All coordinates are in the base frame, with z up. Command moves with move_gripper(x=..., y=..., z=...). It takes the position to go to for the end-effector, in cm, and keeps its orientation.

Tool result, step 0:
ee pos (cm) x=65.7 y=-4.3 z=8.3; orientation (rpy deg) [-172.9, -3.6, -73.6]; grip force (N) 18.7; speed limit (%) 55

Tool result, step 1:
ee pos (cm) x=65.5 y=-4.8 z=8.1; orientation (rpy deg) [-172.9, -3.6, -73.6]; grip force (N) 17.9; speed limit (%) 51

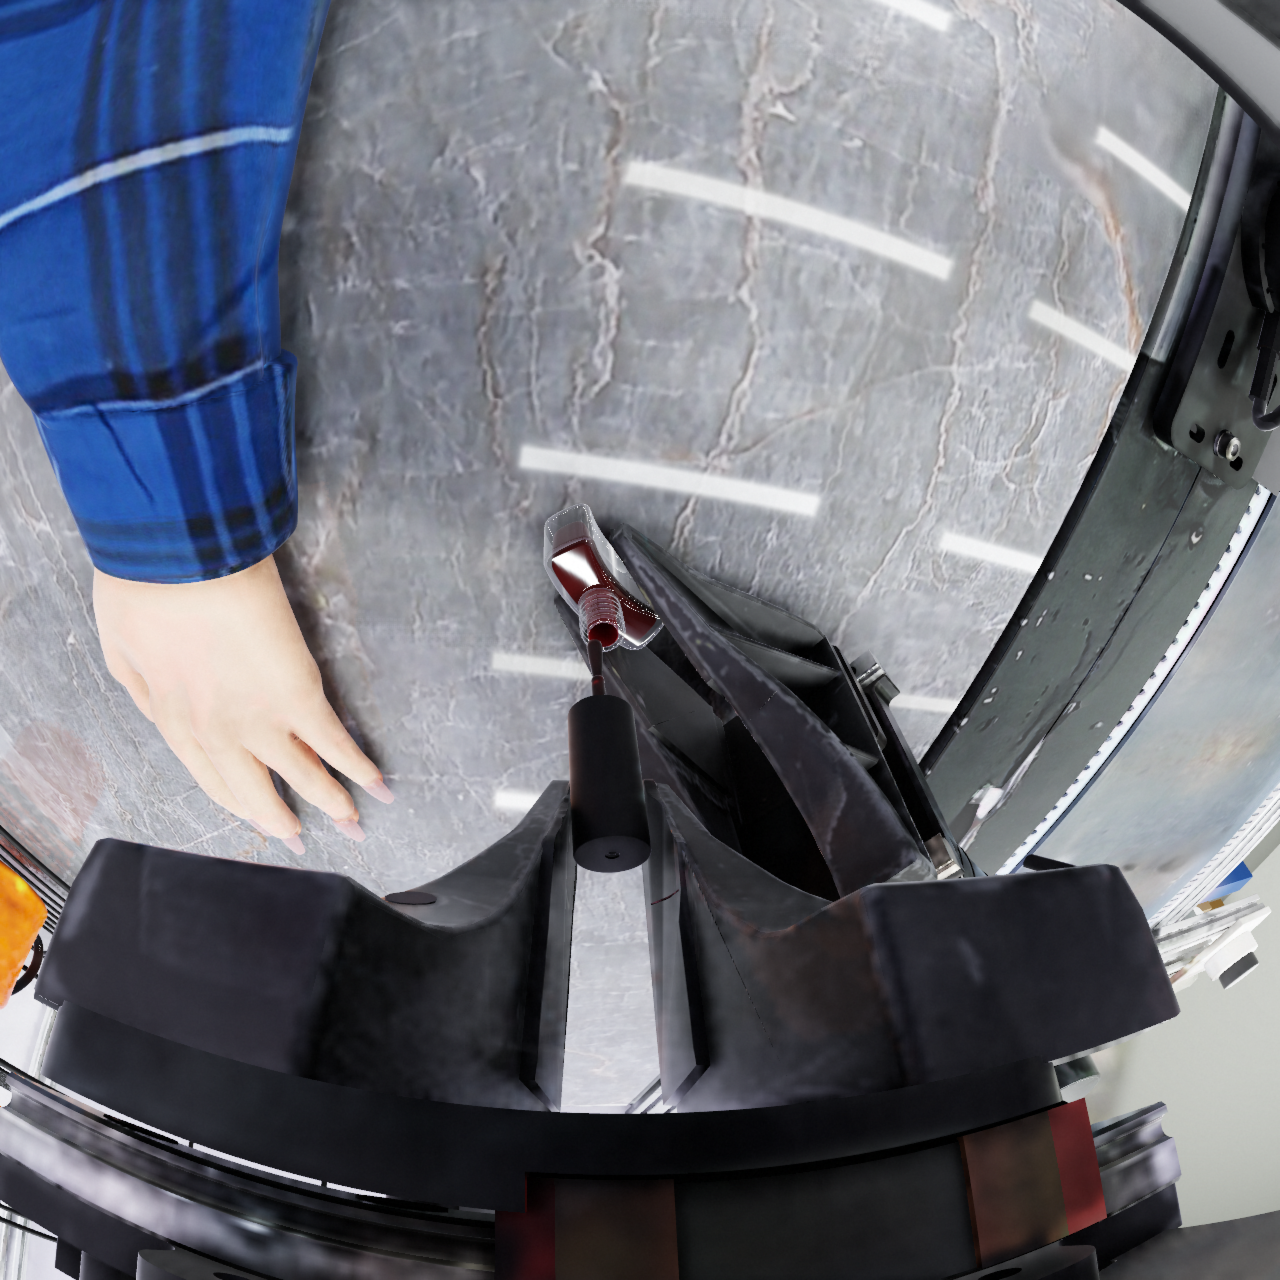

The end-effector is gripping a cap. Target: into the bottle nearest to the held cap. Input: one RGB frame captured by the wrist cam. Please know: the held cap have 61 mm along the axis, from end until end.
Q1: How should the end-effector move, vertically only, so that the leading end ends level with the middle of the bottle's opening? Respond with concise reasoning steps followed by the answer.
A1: Now at x=65.5 y=-4.8 z=8.1
Move by x=0.0 y=0.0 z=-0.3
x: 65.5 + 0.0 = 65.5
y: -4.8 + 0.0 = -4.8
z: 8.1 - 0.3 = 7.8
Answer: move_gripper(x=65.5, y=-4.8, z=7.8)
